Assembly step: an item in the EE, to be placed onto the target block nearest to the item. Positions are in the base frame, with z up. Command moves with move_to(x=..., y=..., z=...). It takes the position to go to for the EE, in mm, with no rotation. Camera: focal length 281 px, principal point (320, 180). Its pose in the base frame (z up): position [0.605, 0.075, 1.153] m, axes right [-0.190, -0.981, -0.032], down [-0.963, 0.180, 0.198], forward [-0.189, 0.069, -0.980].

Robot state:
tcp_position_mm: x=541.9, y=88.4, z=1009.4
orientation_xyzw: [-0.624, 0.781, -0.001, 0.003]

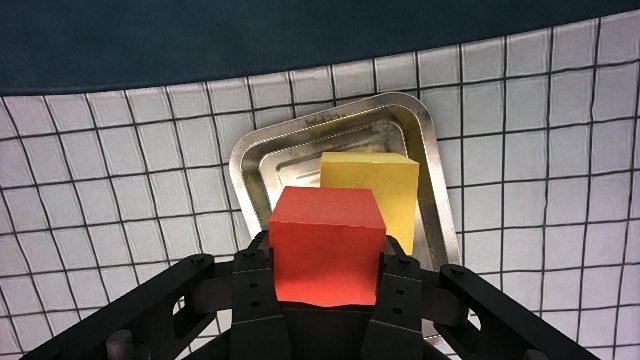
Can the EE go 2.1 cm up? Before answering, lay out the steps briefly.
Now at x=541.9, y=88.4, z=1009.4
Move by x=0.0, y=0.0, z=21.0
x: 541.9 + 0.0 = 541.9
y: 88.4 + 0.0 = 88.4
z: 1009.4 + 21.0 = 1030.4
=> move_to(x=541.9, y=88.4, z=1030.4)
